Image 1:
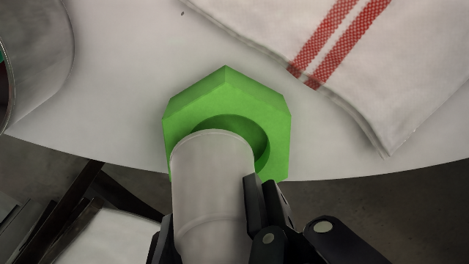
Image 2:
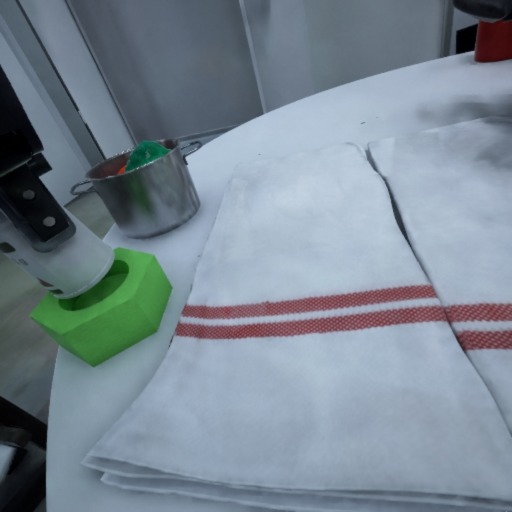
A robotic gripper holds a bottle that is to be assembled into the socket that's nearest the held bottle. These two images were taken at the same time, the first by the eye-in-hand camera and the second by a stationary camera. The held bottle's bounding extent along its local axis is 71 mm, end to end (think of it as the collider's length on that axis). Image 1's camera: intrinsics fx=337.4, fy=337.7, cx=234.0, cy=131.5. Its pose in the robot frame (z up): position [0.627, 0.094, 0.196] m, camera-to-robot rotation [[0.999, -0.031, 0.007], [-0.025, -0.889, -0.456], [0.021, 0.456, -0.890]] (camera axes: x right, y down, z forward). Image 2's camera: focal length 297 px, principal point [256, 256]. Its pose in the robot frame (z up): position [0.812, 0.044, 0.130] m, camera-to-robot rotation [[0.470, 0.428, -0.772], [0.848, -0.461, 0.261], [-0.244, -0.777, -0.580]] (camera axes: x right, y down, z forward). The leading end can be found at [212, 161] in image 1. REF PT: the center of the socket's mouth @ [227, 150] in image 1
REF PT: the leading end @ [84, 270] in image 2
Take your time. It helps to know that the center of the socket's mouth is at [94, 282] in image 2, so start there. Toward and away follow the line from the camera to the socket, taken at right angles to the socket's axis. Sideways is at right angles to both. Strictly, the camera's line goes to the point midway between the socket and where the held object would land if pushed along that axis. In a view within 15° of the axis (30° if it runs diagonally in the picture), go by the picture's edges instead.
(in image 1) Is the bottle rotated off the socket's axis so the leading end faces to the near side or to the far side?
near side
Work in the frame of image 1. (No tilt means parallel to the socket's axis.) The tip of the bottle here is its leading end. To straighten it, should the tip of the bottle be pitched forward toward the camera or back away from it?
The tip should be pitched back away from the camera.
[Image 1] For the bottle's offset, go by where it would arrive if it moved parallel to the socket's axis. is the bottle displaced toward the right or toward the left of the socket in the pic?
toward the left
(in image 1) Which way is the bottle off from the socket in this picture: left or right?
left
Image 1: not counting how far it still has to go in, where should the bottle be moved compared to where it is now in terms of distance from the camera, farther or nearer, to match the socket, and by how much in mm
nearer, 3 mm
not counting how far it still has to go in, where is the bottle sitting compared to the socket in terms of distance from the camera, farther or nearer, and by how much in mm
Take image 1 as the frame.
farther, 3 mm
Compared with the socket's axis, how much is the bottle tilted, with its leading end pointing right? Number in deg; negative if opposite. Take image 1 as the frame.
-5
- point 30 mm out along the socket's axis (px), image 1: [227, 182]
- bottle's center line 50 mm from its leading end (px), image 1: [217, 235]
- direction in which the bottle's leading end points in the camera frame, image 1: [-0.10, -0.56, 0.82]
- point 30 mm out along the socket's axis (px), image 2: [65, 245]
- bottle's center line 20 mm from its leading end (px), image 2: [61, 249]
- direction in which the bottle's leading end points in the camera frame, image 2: [0.31, 0.68, 0.67]
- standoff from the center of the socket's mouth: 6 mm
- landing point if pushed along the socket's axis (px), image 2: [90, 278]
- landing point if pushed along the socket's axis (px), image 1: [212, 155]
